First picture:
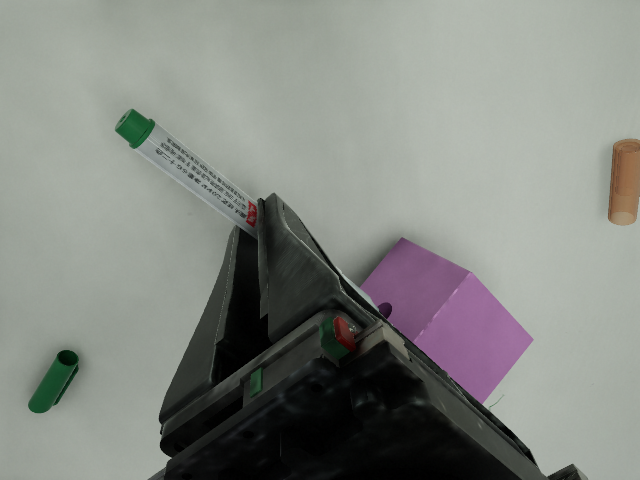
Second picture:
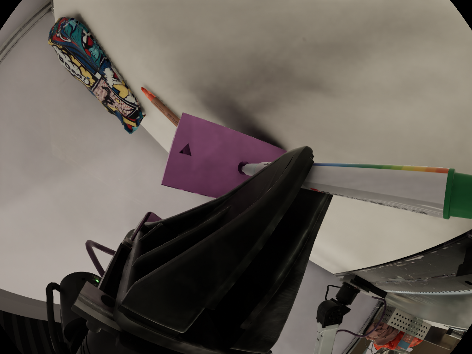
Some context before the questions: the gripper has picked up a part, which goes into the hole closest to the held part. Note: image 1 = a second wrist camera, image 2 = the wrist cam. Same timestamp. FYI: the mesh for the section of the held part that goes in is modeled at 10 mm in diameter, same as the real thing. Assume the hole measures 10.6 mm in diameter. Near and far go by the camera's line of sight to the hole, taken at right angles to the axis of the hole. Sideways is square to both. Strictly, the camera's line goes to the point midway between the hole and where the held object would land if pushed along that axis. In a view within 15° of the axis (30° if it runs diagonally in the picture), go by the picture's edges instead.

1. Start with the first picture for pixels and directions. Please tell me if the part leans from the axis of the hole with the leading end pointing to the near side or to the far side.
Far side
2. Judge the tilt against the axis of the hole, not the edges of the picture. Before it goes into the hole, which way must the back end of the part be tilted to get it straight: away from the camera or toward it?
The back end must be tilted 4° away from the camera.
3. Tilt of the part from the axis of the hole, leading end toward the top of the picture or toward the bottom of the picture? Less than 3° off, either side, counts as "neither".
neither
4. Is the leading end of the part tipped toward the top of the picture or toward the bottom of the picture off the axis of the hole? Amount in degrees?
2° up
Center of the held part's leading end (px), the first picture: [380, 315]
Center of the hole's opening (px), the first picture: [382, 312]
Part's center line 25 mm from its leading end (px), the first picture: [345, 289]
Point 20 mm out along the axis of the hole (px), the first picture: [354, 288]
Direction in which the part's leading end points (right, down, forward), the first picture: [0.64, 0.52, 0.56]
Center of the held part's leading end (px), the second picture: [242, 168]
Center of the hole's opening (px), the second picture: [244, 168]
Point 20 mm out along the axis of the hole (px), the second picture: [257, 167]
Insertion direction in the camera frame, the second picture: [-0.38, -0.02, 0.92]
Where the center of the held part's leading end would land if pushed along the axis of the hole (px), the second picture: [242, 168]
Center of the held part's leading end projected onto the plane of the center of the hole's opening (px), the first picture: [380, 316]
